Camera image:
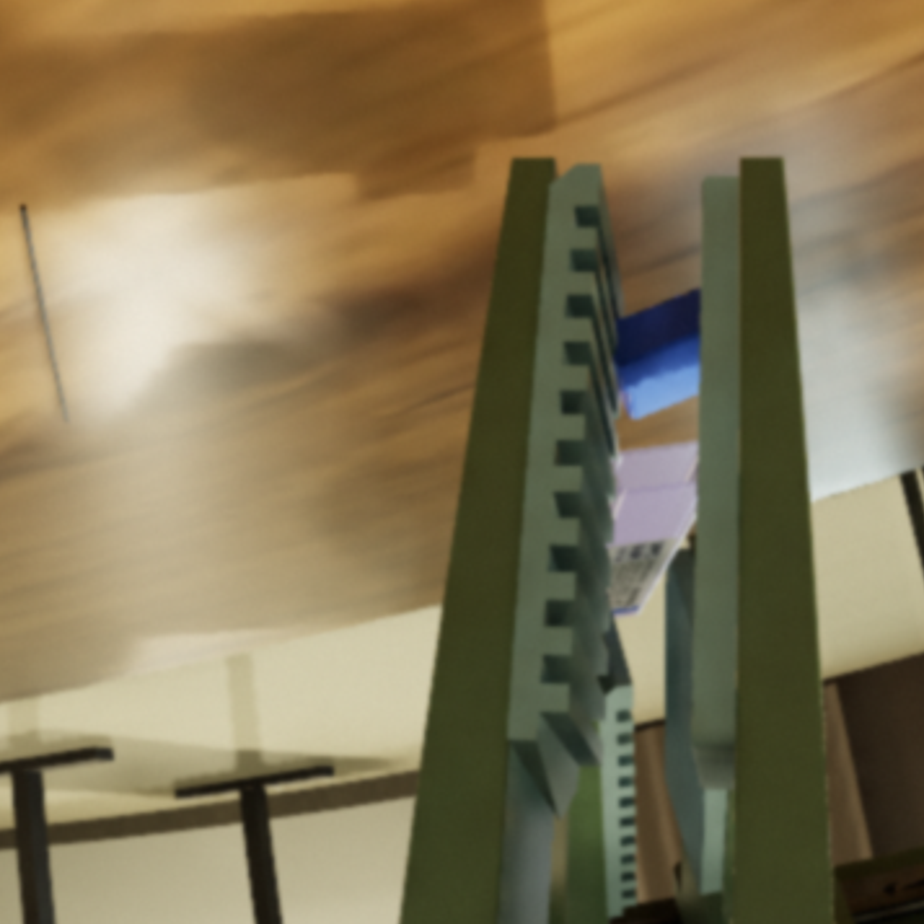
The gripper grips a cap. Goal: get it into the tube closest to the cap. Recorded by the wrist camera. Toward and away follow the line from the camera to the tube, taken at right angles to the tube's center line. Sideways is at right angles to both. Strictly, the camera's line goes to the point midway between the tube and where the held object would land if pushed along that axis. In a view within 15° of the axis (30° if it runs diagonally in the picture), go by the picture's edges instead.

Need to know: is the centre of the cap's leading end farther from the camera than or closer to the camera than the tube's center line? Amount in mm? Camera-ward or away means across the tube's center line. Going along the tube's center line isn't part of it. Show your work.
Leading end at x=668, y=391, tube at x=664, y=467
Gap along the axis ≈ 6.7 mm
Pushed straight in, it lands at x=660, y=413
Its miss has a component of 48.0 px farther from the camera
Scale that way ≈ 9.19 px/mm
Offset = 48.0 / 9.19 = 5.2 mm
Answer: 5.2 mm farther

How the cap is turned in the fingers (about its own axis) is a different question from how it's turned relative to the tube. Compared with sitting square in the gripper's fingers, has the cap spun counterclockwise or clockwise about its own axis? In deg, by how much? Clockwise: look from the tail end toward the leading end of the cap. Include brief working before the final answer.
Across its leading end, its midline runs from x=624, y=408 to x=711, y=373
Square in the fingers, that would run from x=621, y=390 to x=715, y=391
So it's rolled about 25° counterclockwise
Answer: 25° counterclockwise

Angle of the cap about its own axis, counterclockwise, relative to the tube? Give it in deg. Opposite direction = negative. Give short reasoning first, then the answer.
Across its leading end, its midline runs from x=624, y=408 to x=711, y=373
Matched to the tube, that would run from x=621, y=399 to x=714, y=382
So it's rolled about 13° counterclockwise
Answer: 13

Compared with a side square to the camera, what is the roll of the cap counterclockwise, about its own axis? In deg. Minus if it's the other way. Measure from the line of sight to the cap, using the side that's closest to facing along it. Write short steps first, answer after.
Across its leading end, its midline runs from x=624, y=408 to x=711, y=373
Square to the camera, that would run from x=621, y=396 to x=715, y=385
So it's rolled about 18° counterclockwise
Answer: 18

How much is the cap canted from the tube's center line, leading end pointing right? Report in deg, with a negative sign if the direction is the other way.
12
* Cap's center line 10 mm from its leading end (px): x=662, y=339
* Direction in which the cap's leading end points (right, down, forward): [0.08, 0.58, 0.81]
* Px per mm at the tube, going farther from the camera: 9.3
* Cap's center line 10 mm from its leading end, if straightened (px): x=682, y=352
